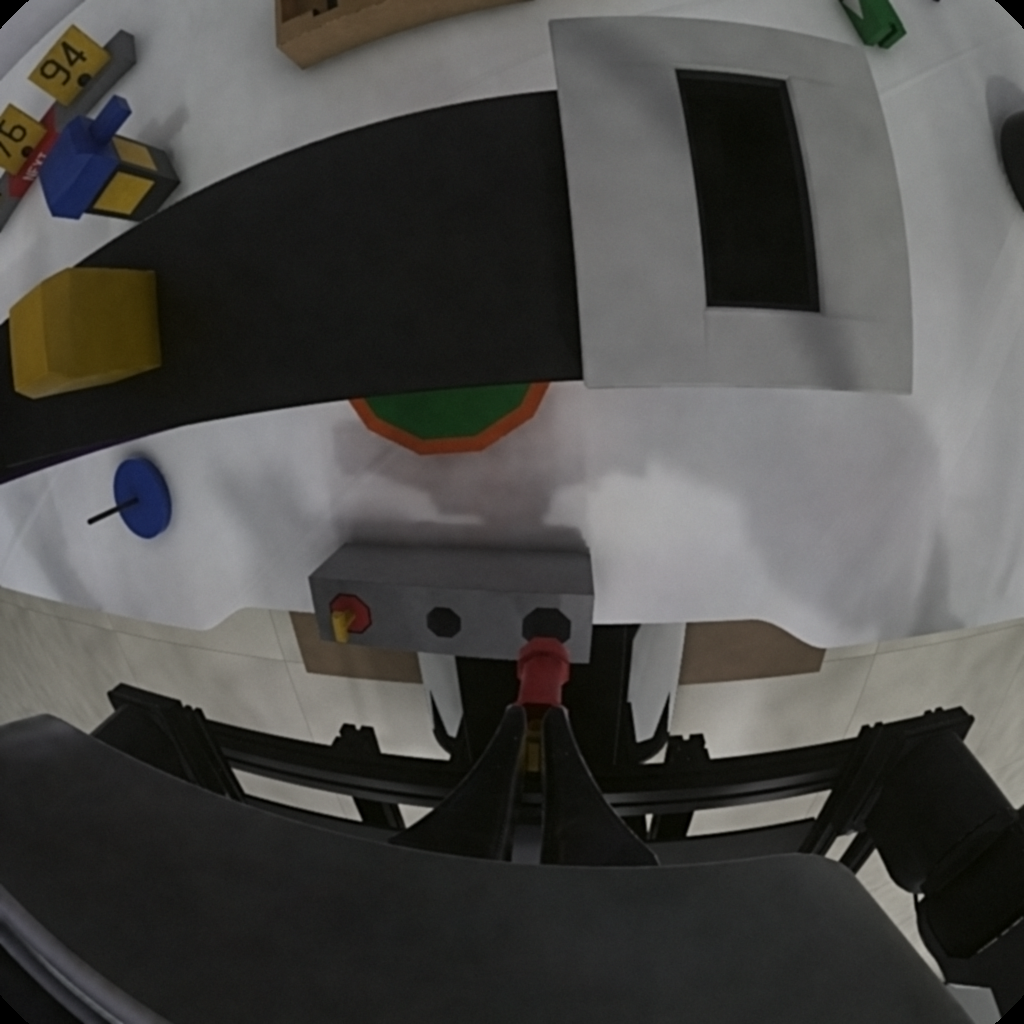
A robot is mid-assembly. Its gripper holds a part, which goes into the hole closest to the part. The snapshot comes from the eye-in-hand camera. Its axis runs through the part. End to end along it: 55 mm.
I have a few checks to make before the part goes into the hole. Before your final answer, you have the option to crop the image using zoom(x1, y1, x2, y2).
zoom(420, 510, 670, 760)
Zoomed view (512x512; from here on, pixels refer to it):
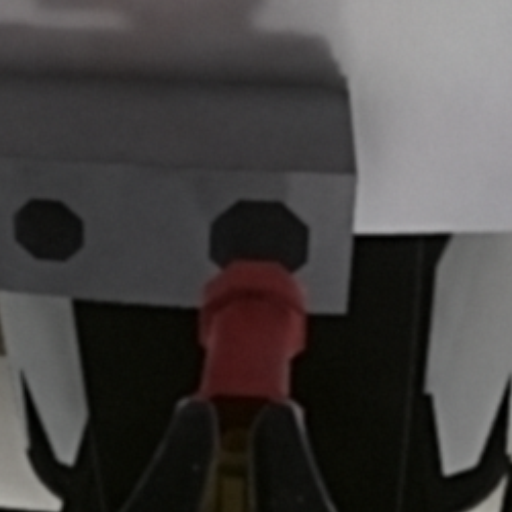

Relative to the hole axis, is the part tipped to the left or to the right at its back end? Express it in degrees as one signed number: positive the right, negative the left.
0

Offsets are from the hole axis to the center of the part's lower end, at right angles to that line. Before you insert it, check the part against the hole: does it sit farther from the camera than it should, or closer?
Closer

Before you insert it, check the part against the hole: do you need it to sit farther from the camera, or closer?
Farther

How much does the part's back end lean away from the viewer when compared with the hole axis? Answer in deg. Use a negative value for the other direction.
-2
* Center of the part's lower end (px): (255, 301)
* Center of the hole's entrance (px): (258, 243)
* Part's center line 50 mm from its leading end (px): (234, 484)
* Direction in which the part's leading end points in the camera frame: [0.12, -0.29, 0.95]
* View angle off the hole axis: 32 deg
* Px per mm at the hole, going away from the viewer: 3.9
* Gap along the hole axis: 26.3 mm
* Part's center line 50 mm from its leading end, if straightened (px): (237, 491)
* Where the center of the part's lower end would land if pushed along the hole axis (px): (261, 229)
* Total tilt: 2 deg
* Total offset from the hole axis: 3.5 mm
